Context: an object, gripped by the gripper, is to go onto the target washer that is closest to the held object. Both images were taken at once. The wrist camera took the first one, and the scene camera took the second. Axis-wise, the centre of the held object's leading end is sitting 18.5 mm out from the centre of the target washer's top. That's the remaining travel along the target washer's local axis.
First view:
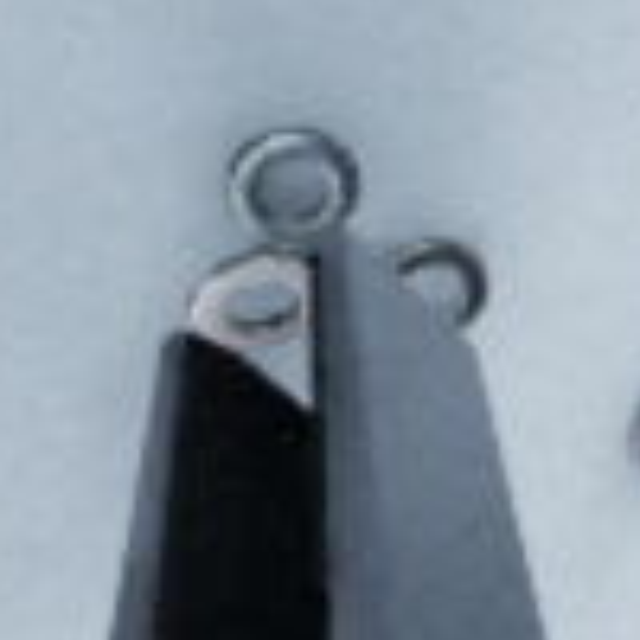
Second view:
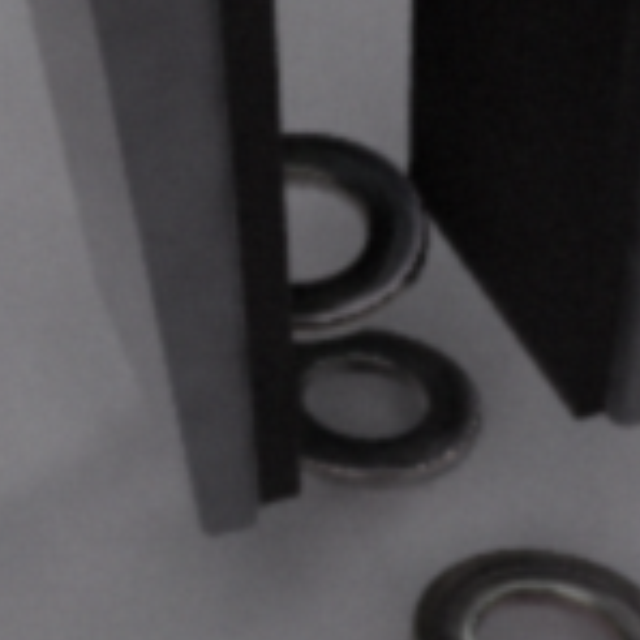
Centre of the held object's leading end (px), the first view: [260, 295]
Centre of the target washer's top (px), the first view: [293, 192]
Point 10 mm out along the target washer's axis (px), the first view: [301, 230]
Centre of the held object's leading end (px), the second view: [297, 240]
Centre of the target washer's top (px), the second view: [364, 396]
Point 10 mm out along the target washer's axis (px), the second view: [380, 309]
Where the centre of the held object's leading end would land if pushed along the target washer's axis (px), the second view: [276, 405]
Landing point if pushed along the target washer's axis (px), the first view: [250, 221]
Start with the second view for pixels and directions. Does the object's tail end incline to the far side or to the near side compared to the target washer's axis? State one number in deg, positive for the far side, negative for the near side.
-18
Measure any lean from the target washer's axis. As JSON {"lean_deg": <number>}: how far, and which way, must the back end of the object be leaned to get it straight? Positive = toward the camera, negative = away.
{"lean_deg": -18}
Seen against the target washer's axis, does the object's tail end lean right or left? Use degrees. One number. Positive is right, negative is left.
0
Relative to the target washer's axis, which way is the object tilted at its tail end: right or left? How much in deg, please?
0°
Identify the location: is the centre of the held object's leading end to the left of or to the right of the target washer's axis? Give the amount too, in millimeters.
7.3 mm left
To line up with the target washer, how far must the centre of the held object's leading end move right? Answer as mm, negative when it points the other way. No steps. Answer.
7.3
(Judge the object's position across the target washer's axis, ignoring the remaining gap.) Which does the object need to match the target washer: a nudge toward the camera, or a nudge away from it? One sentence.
It needs a nudge away from the camera.
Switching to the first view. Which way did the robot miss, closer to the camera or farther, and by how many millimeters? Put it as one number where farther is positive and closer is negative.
+3.7 mm
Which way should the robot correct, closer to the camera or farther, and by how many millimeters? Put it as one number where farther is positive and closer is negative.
-3.7 mm
